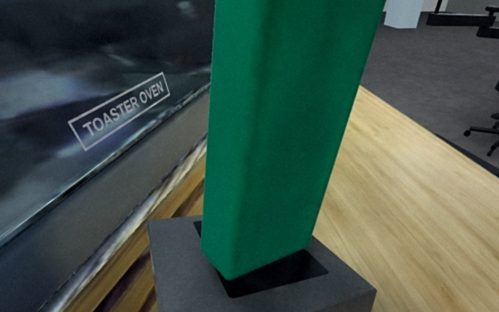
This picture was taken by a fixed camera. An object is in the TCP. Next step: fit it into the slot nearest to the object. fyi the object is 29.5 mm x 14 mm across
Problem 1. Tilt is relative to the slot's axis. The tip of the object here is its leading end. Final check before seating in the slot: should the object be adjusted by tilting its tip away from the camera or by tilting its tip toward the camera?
It should be adjusted by tilting its tip 7° toward the camera.
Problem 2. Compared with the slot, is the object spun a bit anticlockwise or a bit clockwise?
anticlockwise
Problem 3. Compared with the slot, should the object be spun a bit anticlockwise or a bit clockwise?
clockwise
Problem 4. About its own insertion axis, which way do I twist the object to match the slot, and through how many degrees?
Clockwise, through 16 degrees.
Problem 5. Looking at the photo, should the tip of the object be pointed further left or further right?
It should be pointed further right.
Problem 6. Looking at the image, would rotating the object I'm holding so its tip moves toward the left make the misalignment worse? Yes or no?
Yes
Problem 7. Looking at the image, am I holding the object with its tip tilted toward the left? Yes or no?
Yes
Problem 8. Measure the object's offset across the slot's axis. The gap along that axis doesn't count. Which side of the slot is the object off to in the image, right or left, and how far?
Left, 5 mm
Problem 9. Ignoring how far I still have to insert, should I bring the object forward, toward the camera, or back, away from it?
I should bring it forward.
